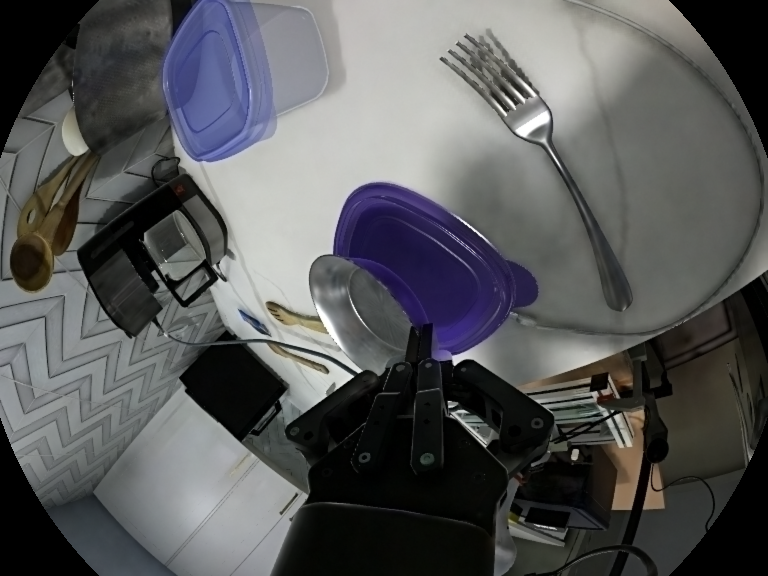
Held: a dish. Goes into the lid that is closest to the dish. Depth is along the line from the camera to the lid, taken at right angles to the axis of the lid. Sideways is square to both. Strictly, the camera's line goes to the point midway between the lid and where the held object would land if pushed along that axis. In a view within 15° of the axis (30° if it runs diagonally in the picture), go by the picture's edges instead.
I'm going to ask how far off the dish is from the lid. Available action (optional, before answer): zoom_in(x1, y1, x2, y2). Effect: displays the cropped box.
zoom_in(260, 130, 560, 430)
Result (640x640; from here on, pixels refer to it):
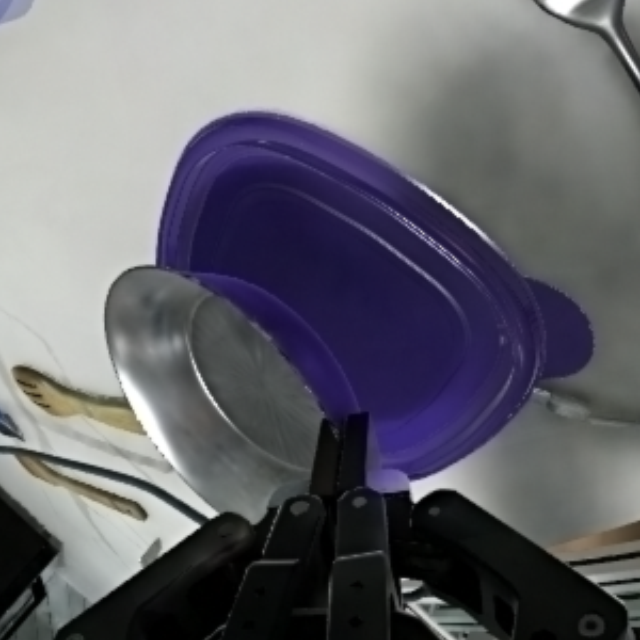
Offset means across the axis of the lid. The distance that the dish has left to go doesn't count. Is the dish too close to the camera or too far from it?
Too far
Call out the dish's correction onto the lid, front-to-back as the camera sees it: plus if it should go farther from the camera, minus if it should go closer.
-6.1 mm
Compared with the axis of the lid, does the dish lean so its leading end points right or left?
Right
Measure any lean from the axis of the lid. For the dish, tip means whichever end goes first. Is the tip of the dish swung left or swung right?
It's swung right.
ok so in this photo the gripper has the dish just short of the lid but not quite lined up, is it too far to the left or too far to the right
too far to the left
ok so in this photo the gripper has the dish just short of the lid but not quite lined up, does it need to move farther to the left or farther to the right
farther to the right
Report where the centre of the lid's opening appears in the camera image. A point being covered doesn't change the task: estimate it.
(308, 340)
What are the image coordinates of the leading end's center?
(266, 385)
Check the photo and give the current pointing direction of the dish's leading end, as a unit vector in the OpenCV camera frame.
[0.67, -0.49, 0.56]
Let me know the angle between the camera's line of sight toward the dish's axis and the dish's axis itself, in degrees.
59
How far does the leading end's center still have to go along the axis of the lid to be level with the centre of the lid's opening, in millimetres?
26.1 mm
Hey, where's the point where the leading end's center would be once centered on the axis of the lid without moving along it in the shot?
(276, 382)
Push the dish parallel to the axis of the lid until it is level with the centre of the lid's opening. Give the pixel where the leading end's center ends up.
(299, 344)
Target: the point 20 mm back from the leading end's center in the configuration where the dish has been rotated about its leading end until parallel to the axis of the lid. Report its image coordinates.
(239, 420)
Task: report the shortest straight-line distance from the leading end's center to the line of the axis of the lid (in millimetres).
6.4
